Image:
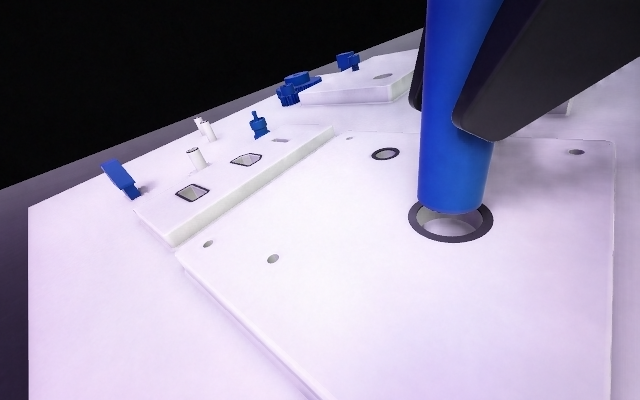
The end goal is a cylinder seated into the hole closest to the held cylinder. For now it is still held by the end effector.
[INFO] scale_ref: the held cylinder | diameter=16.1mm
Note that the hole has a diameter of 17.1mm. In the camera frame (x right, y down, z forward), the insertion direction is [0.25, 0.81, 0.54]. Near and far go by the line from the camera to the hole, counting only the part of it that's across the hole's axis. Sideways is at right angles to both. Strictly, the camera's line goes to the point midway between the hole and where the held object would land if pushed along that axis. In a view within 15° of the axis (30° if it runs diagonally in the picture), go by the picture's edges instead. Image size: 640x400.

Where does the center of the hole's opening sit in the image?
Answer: [447, 215]
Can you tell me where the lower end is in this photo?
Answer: [448, 198]
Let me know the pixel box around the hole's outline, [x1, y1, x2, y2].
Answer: [416, 198, 482, 236]
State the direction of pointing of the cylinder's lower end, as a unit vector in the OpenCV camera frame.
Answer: [0.15, 0.84, 0.52]
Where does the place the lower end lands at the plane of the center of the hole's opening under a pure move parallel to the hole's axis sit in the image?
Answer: [447, 215]
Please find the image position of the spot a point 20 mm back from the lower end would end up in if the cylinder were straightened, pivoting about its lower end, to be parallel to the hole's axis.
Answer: [449, 129]
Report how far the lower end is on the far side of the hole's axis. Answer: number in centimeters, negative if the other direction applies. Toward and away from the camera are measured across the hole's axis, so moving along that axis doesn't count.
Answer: 0.0
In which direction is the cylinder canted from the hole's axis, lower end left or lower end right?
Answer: Left
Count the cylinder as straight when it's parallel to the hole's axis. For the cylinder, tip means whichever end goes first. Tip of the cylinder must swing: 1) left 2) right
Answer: 2
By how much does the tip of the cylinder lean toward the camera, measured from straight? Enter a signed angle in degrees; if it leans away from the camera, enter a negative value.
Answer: 4°
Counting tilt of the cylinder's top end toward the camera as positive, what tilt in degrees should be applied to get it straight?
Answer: 4°
